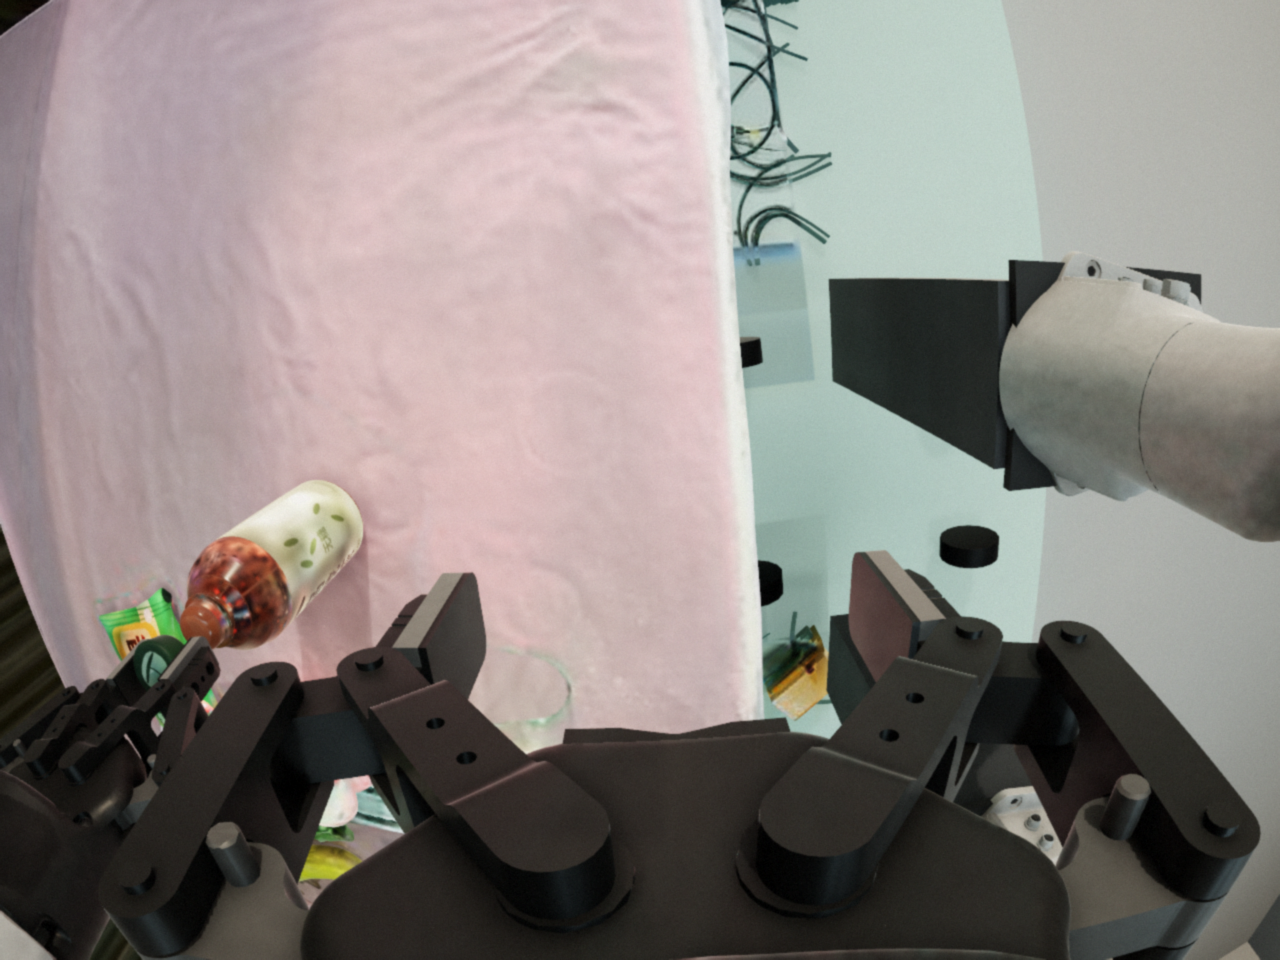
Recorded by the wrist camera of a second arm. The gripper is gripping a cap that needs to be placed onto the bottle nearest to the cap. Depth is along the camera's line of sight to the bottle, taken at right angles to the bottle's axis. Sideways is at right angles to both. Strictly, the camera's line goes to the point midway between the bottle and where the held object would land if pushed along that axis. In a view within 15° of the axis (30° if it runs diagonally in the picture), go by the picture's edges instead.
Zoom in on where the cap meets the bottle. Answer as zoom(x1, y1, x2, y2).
zoom(130, 590, 240, 700)
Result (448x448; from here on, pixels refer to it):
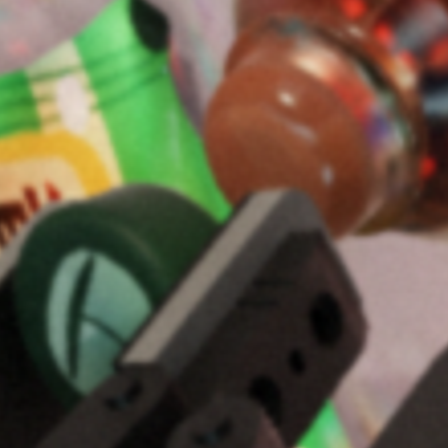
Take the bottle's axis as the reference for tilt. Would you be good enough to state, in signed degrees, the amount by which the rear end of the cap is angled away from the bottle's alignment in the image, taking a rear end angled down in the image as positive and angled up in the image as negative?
-12°
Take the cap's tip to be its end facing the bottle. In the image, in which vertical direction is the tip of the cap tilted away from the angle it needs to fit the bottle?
Down
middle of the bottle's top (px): [262, 177]
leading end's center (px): [178, 298]
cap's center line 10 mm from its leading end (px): [129, 319]
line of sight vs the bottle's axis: 48 degrees
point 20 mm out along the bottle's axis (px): [179, 253]
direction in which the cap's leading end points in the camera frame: [0.00, -0.03, 1.00]
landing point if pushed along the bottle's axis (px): [276, 205]
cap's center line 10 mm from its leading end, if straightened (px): [134, 339]
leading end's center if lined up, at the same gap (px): [162, 269]
